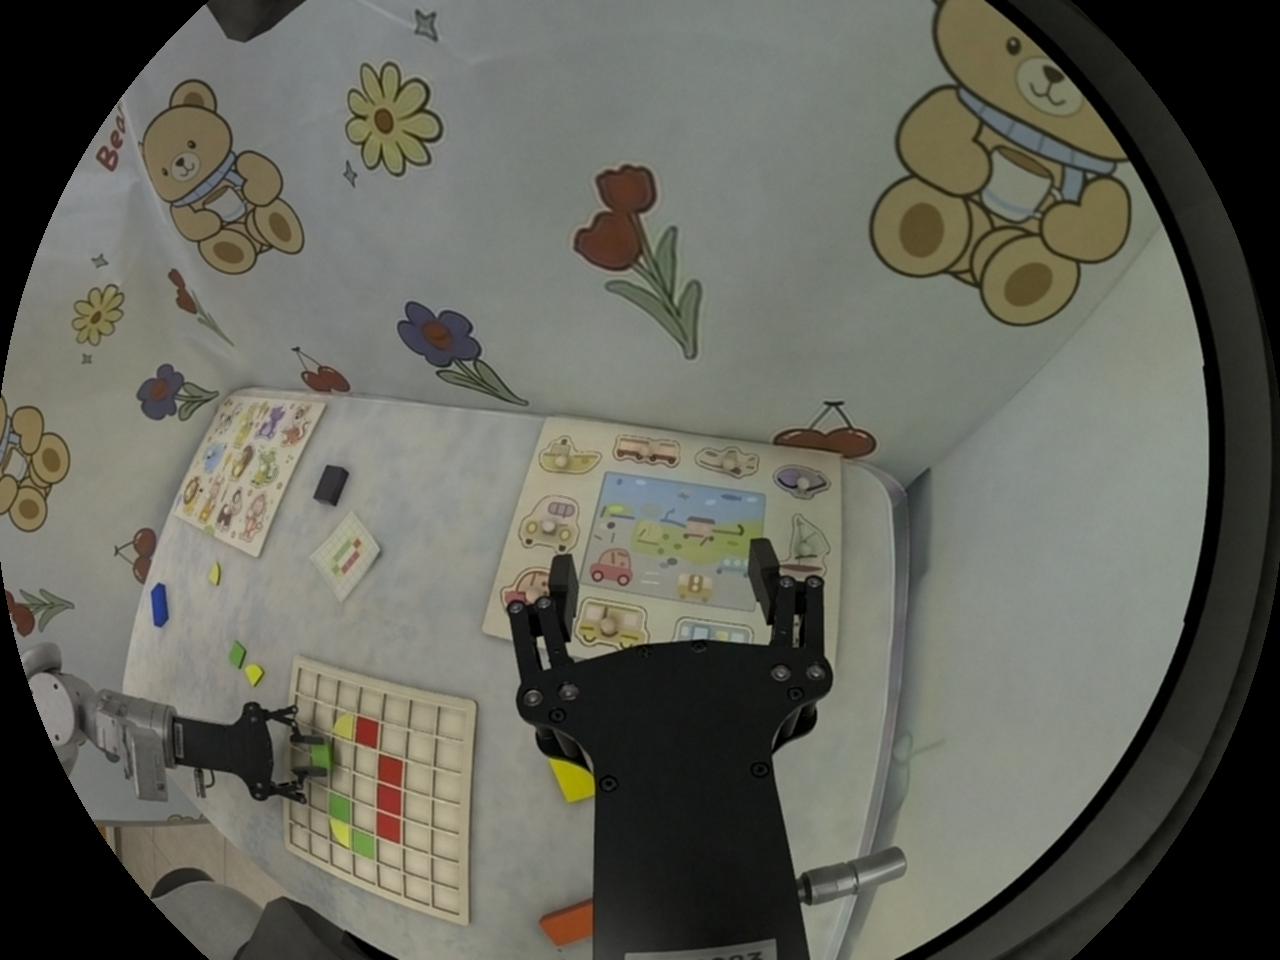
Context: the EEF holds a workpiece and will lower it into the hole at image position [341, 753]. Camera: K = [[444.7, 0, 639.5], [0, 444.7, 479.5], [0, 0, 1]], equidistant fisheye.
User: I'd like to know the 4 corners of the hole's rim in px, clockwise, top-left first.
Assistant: [332, 736], [352, 744], [350, 770], [330, 762]

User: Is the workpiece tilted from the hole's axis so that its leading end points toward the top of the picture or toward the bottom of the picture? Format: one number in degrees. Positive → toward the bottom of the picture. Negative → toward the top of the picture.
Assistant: 0

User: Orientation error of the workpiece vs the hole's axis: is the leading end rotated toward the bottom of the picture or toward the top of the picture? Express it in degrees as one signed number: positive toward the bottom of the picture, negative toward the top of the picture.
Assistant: 0

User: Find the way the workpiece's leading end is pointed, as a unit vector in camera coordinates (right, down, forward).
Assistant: [0.15, 0.42, 0.90]

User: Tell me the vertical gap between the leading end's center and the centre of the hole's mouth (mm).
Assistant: 12.6 mm

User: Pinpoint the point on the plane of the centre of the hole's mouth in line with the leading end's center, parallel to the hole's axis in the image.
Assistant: [331, 754]

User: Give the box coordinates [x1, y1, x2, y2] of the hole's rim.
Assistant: [330, 736, 352, 770]

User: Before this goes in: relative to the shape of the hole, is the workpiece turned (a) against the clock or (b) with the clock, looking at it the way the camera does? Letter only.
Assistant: a

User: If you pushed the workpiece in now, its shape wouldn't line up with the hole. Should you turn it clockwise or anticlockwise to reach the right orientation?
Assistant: Turn it clockwise.

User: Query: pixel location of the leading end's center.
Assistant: [322, 754]

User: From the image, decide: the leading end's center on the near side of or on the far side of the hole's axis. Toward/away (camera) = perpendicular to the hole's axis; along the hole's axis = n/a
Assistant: Far side

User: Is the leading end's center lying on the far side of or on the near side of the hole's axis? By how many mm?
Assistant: Far side, 14.3 mm
